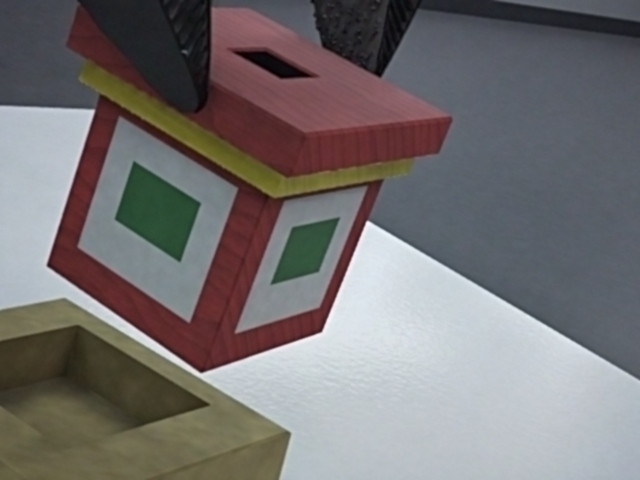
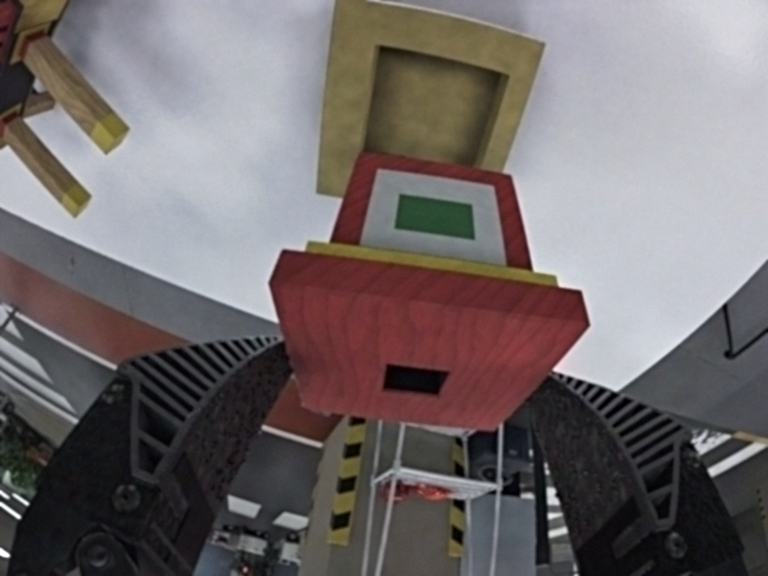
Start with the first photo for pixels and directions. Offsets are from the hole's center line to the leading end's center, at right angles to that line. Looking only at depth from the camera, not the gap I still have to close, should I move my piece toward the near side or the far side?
Toward the far side.
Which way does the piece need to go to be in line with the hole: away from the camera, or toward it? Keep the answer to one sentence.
It needs to go away from the camera.
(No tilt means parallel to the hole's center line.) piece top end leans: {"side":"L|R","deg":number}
{"side":"R","deg":6}
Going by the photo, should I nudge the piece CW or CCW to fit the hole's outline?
Nudge it 4° CW.
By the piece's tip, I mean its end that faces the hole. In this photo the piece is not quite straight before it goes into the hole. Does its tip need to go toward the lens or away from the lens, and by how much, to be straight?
Toward the lens, 4°
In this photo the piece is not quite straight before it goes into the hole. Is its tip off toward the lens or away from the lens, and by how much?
Away from the lens, 4°
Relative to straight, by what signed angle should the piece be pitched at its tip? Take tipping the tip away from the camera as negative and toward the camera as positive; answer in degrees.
+4°
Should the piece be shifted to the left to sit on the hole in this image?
Yes
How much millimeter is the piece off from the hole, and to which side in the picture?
26 mm to the right
